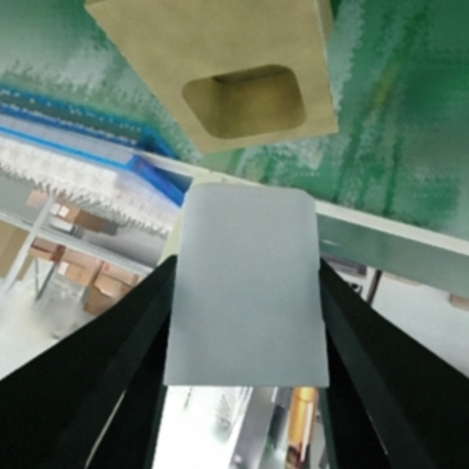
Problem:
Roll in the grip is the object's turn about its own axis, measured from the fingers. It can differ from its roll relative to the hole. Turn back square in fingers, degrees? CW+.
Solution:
-8°

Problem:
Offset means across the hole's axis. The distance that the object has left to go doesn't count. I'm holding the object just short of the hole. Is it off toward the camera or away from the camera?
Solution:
It's off away from the camera.

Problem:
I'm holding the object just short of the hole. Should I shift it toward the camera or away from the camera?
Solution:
I should shift it toward the camera.

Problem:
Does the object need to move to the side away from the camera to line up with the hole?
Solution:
No

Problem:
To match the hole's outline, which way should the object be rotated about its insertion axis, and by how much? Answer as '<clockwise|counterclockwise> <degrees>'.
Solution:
counterclockwise 25

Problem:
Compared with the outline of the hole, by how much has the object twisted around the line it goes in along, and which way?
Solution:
Clockwise, 25°.
